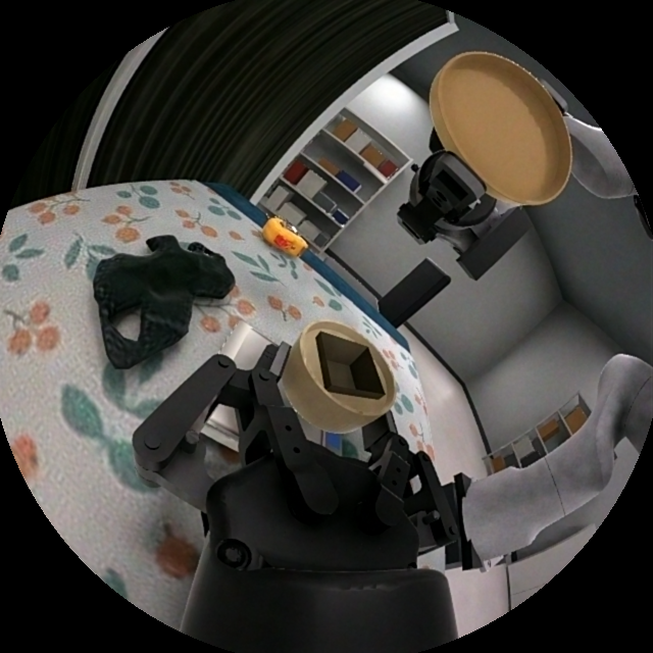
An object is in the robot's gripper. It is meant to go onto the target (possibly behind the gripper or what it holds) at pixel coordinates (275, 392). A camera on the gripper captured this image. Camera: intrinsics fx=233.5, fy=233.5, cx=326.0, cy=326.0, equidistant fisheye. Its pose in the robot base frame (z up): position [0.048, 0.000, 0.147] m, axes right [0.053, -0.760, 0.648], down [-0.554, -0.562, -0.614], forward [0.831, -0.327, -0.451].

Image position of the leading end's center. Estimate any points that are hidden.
[327, 388]
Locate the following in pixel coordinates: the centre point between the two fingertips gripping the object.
[329, 381]
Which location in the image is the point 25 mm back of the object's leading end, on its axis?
[349, 365]
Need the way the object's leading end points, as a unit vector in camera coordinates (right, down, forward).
[-0.52, 0.67, 0.52]
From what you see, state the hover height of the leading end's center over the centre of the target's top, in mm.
39.3 mm
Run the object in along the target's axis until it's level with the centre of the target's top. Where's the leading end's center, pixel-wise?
[292, 412]
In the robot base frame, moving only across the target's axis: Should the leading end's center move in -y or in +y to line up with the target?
+y
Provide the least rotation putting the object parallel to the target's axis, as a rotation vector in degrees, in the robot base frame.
[9, 2, 0]
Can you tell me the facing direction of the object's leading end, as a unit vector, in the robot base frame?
[0.04, -0.15, -0.99]
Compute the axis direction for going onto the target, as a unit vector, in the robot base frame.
[0.00, 0.00, -1.00]
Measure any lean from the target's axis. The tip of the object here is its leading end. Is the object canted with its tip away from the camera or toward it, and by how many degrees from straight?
Tip away from the camera, 6.2°
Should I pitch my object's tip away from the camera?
No.
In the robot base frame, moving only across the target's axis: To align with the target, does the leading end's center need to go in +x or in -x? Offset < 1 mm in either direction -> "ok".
+x
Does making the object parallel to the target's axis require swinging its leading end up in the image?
yes
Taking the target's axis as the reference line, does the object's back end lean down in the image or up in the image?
up
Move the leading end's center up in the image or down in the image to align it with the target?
up
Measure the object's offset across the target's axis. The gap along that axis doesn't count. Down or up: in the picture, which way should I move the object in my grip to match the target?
up
